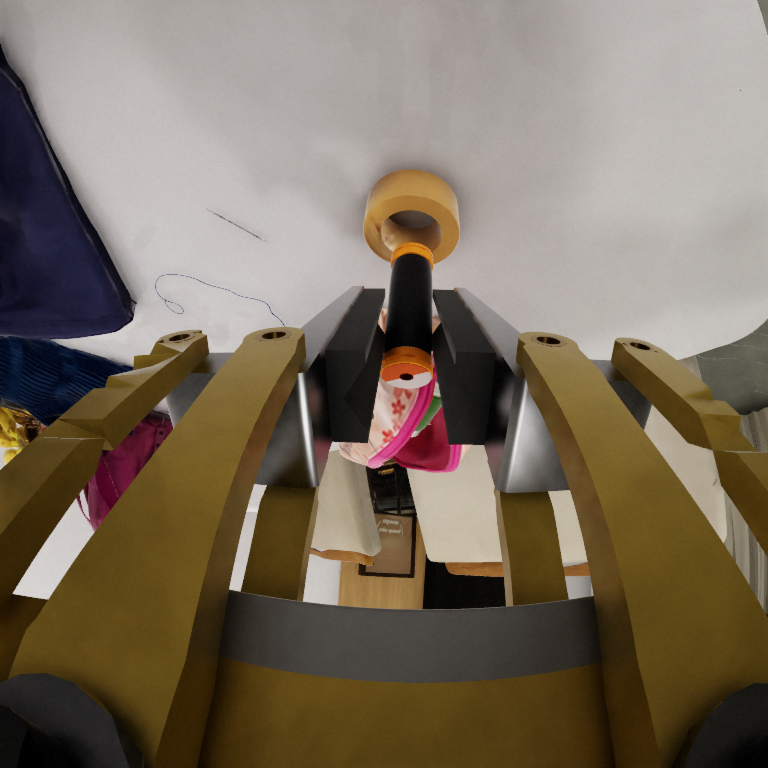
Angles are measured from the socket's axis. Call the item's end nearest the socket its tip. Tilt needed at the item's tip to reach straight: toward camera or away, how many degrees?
Toward, 4°

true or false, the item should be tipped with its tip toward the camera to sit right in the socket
true

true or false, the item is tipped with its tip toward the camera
false
